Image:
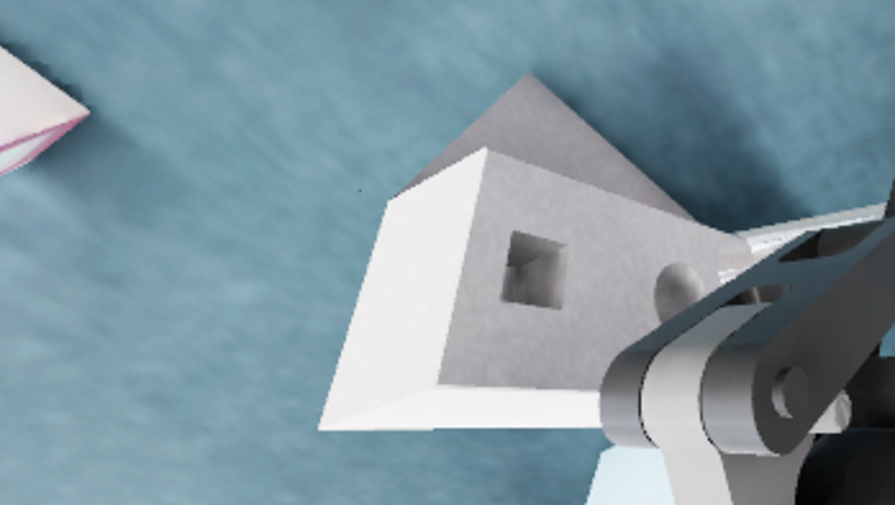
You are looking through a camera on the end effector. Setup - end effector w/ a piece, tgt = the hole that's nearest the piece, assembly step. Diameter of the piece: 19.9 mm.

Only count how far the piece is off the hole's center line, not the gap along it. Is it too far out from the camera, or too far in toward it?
Too far out from the camera, 13 mm.

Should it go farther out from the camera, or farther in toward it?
Farther in toward the camera, 13 mm.

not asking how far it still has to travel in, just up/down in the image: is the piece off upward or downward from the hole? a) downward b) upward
b
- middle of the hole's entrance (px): (682, 300)
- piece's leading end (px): (736, 264)
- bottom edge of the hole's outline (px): (692, 340)
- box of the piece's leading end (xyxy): [716, 233, 755, 297]
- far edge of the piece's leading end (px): (754, 258)
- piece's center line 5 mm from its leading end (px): (749, 262)
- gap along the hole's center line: 0.014 m
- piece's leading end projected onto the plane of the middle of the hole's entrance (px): (703, 276)
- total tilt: 9 deg
